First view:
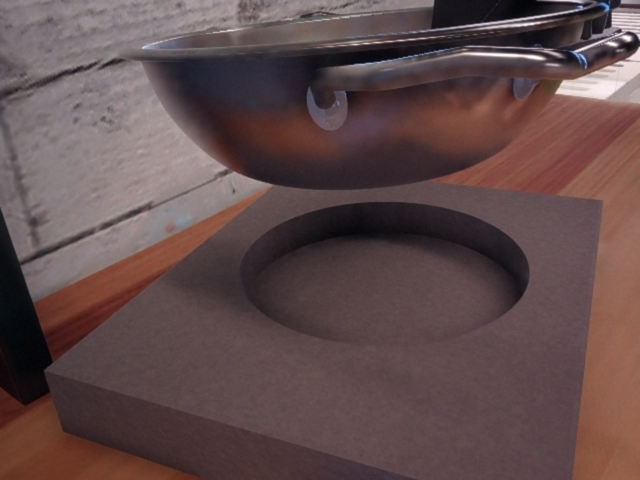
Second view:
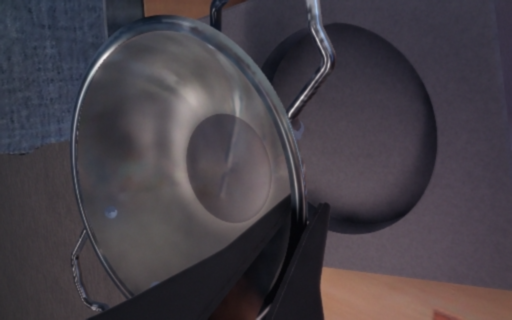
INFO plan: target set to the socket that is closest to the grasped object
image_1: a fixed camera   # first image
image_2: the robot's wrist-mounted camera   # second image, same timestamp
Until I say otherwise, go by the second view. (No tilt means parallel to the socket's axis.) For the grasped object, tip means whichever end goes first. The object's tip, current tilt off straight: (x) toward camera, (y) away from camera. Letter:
y
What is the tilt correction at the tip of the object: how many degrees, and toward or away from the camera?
5° toward the camera
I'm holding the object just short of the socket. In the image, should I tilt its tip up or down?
Up
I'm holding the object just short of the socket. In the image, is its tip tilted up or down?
Down
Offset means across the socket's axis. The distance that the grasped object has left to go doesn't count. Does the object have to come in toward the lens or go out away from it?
in
